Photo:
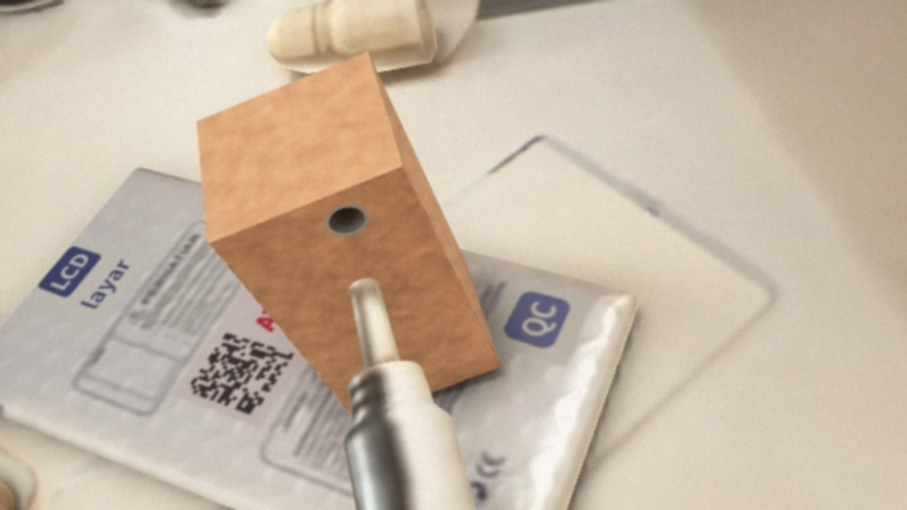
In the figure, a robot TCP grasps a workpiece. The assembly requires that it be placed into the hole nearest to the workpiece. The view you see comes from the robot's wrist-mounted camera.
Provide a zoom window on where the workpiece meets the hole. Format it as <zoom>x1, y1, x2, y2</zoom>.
<zoom>200, 150, 560, 510</zoom>
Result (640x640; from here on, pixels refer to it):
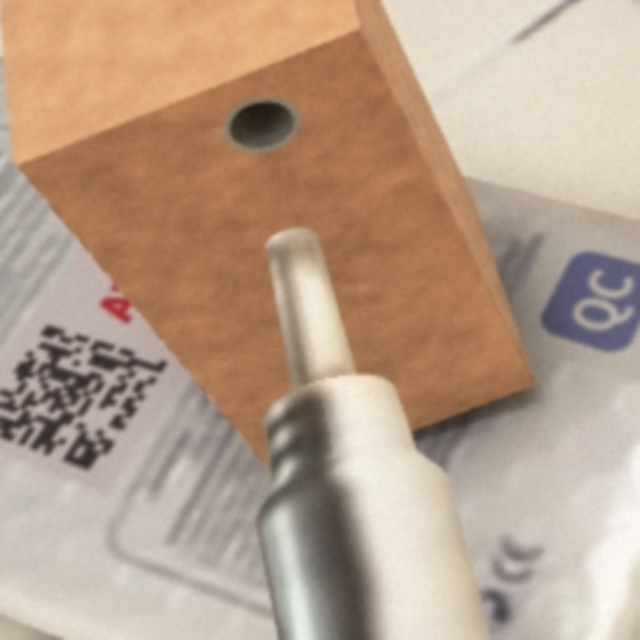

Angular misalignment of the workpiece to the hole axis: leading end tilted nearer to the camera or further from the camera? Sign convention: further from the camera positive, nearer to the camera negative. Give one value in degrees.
-11

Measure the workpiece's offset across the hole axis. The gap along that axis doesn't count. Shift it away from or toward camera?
Away
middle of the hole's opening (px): [261, 125]
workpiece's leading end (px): [291, 241]
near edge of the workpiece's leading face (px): [288, 228]
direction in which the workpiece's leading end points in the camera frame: [-0.25, -0.84, 0.49]
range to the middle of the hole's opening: 16.4 cm
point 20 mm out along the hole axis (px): [295, 271]
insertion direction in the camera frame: [-0.24, -0.73, 0.64]
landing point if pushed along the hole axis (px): [257, 95]
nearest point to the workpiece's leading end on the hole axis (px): [295, 270]
